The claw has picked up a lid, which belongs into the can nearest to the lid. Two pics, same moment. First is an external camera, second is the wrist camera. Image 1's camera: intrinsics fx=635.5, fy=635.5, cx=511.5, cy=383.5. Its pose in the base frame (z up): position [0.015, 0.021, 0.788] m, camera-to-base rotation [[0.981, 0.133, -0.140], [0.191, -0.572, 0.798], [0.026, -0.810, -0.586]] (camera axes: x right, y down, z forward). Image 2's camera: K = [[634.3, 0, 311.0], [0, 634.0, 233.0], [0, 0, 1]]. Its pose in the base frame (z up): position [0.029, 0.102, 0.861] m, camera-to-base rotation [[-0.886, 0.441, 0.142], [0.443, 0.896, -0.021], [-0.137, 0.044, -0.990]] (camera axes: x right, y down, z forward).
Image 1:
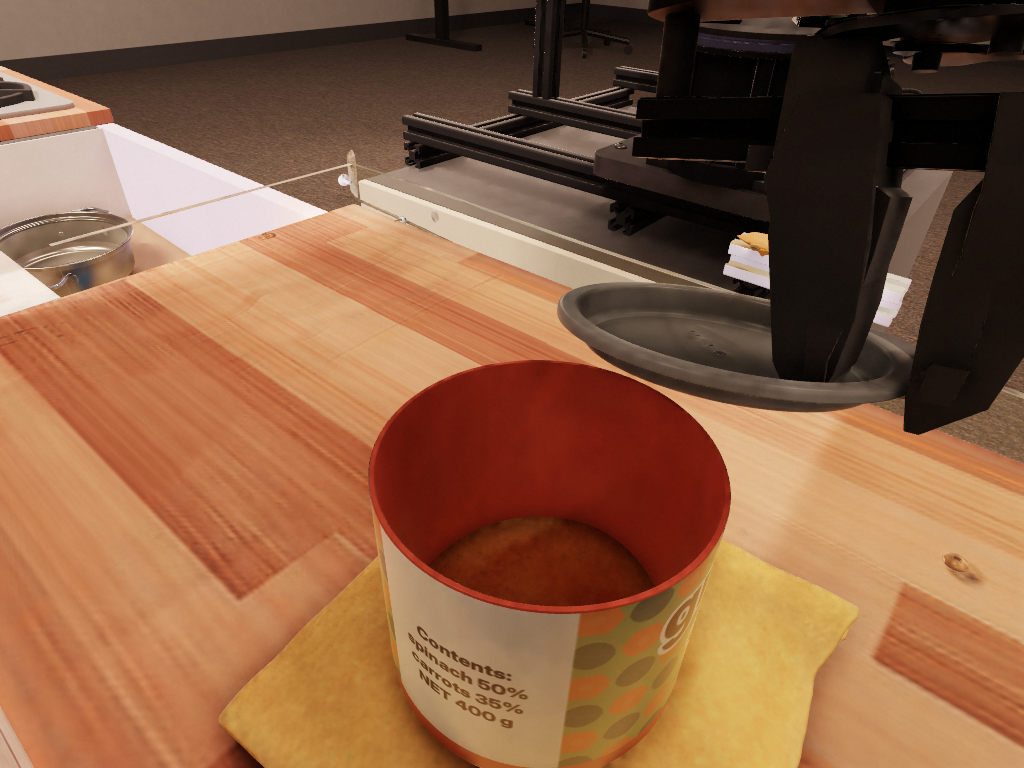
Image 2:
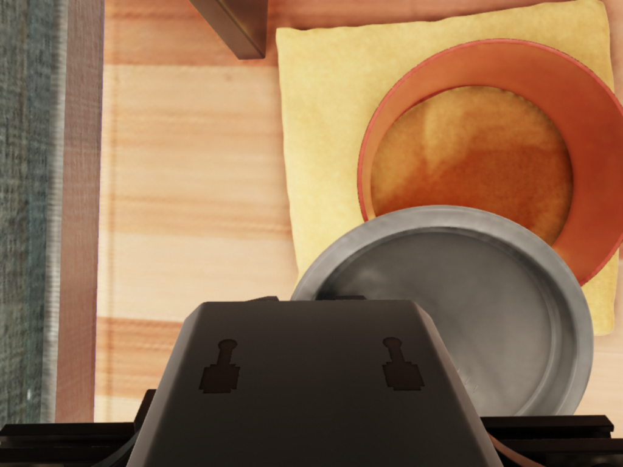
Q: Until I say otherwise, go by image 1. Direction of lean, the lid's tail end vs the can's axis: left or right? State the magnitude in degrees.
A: 1° right
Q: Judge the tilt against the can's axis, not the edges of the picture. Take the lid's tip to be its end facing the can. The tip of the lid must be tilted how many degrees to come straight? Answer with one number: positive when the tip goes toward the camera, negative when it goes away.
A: -15°
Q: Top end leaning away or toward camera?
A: away
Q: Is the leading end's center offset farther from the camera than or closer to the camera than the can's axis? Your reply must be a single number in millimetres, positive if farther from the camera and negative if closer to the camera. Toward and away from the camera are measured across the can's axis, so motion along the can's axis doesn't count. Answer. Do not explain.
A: 29
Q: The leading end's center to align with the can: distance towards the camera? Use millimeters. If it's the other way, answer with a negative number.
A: 29
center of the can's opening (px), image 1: (548,457)
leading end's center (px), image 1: (718,357)
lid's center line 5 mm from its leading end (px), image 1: (724,333)
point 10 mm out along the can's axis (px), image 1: (551,414)
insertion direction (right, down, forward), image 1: [-0.03, 0.81, 0.59]
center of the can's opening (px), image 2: (494,177)
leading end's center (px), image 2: (430,343)
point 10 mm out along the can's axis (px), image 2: (501,175)
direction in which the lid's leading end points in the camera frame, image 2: [0.06, -0.29, 0.96]
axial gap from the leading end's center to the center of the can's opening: 9 mm
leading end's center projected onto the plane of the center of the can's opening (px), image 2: (428,335)
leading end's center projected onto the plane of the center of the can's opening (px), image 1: (709,393)
